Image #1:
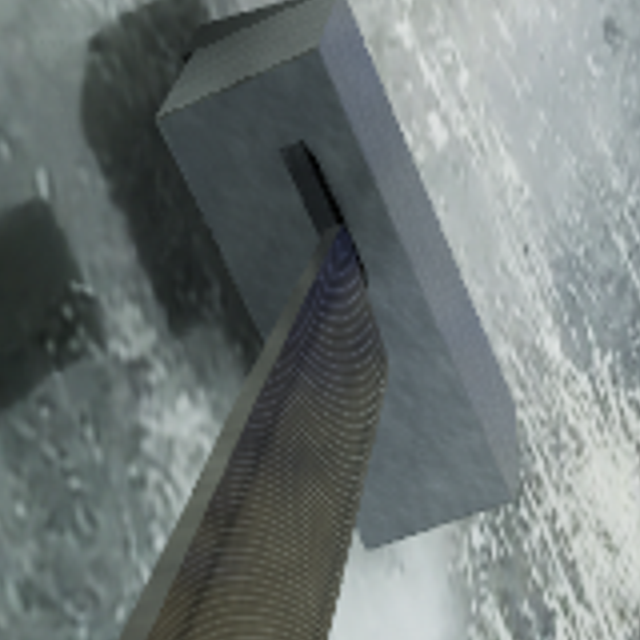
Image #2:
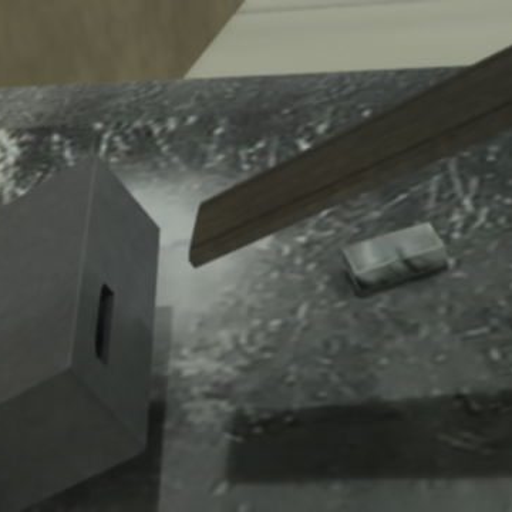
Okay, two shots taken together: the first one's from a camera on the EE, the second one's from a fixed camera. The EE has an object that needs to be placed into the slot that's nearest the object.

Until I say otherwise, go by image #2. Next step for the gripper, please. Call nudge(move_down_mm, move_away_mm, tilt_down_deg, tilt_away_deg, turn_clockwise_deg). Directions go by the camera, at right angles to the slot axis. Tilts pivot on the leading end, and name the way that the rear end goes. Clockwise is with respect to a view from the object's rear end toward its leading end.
nudge(5.8, -0.5, -2, 2, -6)
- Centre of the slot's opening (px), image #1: [327, 220]
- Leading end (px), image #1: [360, 302]
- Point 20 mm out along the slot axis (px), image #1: [309, 284]
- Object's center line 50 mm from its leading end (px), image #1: [294, 503]
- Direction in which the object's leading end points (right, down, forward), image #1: [0.13, -0.55, 0.82]
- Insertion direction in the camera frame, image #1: [0.10, -0.59, 0.80]
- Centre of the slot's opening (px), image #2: [104, 322]
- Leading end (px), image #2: [197, 233]
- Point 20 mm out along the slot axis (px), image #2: [204, 270]
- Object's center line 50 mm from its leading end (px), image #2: [481, 95]
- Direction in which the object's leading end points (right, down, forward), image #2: [-0.81, 0.40, 0.44]
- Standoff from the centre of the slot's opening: 21.6 mm
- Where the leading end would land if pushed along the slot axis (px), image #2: [89, 291]
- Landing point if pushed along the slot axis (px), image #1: [375, 231]
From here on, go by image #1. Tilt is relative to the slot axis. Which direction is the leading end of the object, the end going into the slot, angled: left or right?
right
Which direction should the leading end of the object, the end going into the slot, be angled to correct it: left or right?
left
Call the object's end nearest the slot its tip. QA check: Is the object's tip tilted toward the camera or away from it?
The tip is tilted 2° away from the camera.
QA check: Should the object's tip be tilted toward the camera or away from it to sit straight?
The tip should be tilted 2° toward the camera.
